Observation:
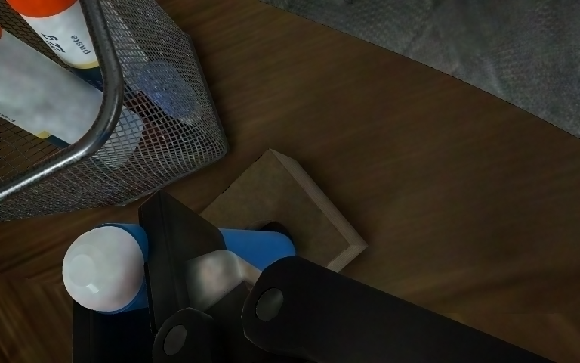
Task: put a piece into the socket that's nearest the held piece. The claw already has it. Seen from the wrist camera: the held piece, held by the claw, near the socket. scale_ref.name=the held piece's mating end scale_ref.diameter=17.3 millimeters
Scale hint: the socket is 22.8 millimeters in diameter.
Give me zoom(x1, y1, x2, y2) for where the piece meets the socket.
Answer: zoom(220, 160, 380, 320)
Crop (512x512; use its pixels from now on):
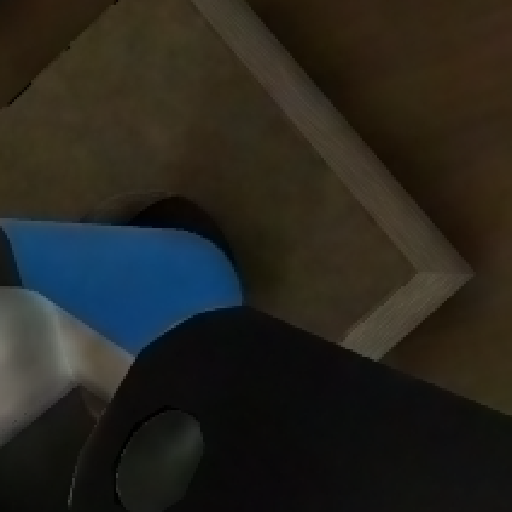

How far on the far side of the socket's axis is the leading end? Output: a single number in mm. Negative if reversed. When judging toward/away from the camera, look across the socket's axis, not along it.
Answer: -4.9

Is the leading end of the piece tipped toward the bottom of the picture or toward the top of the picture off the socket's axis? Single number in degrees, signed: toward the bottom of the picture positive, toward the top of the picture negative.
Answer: -1

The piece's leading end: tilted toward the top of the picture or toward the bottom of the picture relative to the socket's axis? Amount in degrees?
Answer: Up, 1°

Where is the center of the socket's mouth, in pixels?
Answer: [145, 287]

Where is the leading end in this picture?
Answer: [172, 305]

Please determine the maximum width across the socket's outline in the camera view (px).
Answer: 199 px

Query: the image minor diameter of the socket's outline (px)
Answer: 182 px

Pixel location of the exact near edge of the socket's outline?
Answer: [238, 285]

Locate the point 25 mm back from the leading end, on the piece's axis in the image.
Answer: [86, 312]

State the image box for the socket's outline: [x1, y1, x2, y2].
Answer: [55, 189, 238, 387]

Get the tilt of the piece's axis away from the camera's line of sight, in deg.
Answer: 20°

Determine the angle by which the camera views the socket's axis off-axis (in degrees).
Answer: 21°

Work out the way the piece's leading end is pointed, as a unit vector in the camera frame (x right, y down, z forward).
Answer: [0.32, 0.09, 0.94]

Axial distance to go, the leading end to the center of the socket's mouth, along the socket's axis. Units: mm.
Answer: 4.1 mm

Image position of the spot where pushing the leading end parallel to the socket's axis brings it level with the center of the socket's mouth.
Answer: [184, 304]
